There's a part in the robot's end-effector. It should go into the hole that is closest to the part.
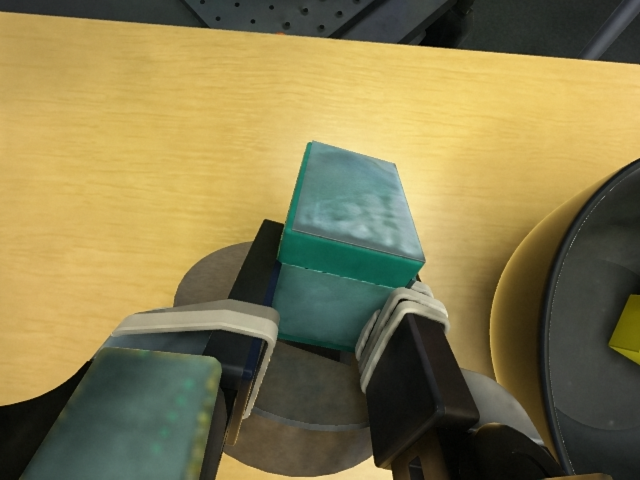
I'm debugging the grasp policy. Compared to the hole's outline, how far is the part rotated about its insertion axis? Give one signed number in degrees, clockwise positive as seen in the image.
-9°
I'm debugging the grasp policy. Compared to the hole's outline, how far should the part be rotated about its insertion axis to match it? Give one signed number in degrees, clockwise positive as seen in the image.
9°
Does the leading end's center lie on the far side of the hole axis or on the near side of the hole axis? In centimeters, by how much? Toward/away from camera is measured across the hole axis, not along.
0.18 cm to the near side
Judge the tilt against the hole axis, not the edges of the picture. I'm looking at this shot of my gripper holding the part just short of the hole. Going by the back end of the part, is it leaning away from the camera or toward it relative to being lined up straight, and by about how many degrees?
Toward the camera, 16°
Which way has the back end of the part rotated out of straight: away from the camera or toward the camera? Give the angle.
Toward the camera, 16°
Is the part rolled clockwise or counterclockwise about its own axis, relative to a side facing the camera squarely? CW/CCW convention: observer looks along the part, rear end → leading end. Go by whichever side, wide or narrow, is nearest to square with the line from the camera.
counterclockwise
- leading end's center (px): (316, 287)
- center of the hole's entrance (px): (310, 299)
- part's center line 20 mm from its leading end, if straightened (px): (335, 231)
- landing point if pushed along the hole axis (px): (310, 302)
